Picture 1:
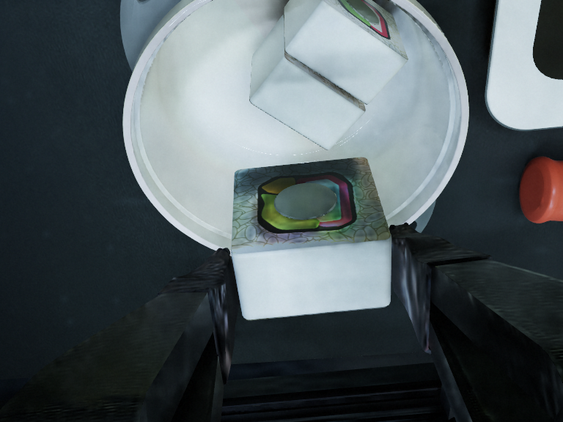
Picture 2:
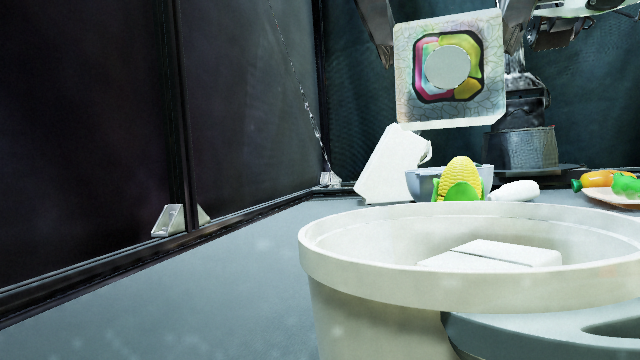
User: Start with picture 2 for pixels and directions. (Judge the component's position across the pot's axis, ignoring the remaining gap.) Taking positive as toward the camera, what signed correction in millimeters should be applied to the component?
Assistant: +7.0 mm
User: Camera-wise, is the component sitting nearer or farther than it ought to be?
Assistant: farther
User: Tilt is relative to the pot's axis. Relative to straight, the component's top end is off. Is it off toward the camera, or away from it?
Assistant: away
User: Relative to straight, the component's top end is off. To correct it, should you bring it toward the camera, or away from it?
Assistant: toward
